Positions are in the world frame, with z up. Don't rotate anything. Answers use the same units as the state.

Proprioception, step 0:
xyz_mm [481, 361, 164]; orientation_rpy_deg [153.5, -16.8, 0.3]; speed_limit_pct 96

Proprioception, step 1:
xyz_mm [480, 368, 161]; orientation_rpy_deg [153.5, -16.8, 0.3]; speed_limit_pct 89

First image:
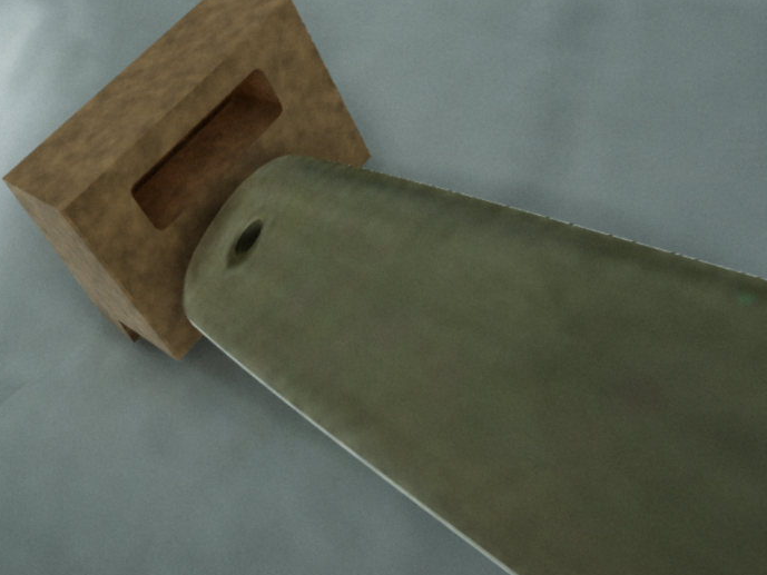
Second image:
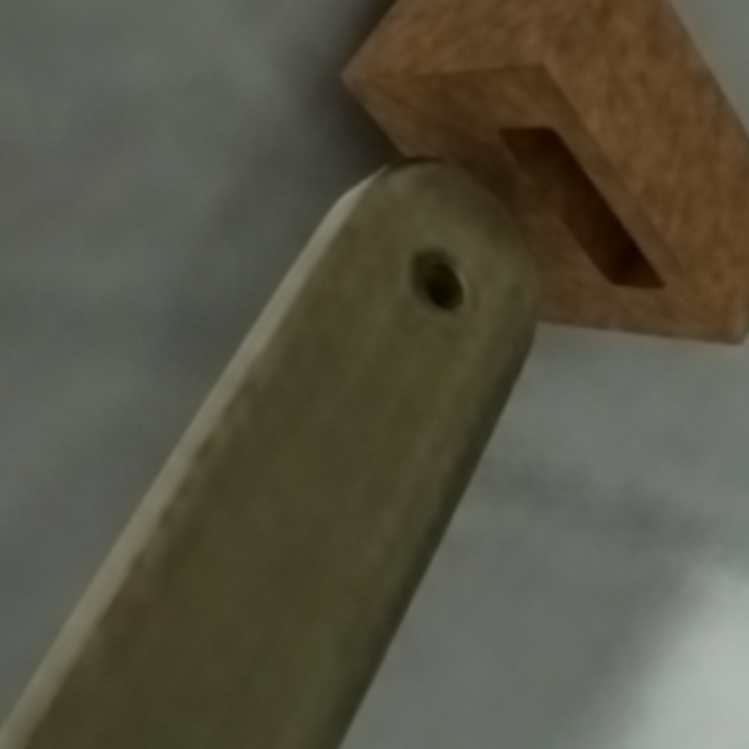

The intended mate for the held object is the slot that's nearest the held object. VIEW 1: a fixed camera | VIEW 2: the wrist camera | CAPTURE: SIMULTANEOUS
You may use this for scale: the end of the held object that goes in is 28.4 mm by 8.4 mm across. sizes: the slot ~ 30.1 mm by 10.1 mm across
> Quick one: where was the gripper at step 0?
[481, 361, 164]
